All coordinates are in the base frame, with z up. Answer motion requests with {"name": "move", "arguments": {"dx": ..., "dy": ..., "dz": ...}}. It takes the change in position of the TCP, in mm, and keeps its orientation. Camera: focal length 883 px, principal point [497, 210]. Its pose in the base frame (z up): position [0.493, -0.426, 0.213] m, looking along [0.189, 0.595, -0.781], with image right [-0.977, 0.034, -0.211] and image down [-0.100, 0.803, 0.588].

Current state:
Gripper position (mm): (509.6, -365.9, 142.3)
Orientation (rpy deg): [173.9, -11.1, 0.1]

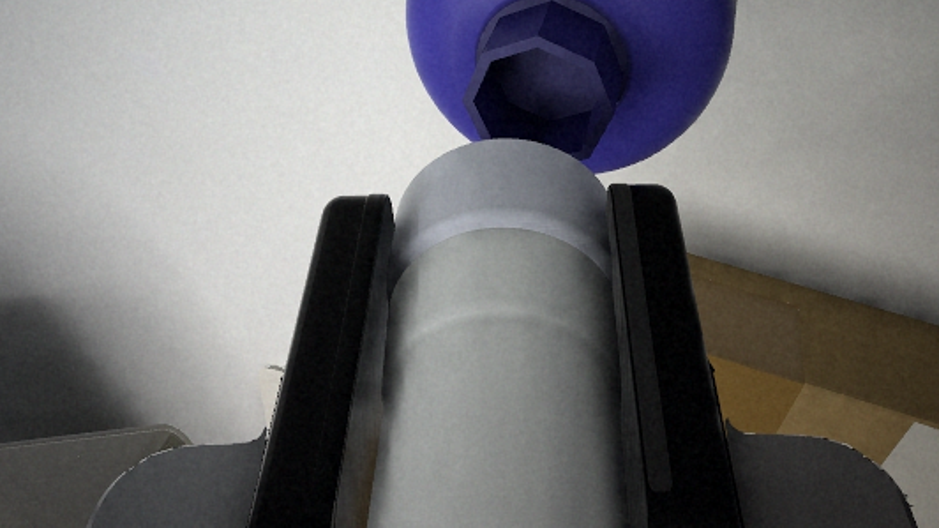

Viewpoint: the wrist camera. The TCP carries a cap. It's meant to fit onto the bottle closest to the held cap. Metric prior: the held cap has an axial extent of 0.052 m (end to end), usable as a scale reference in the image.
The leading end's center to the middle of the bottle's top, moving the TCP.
{"name": "move", "arguments": {"dx": 0.2, "dy": -4.0, "dz": -21.3}}
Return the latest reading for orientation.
[173.9, -11.1, 0.1]
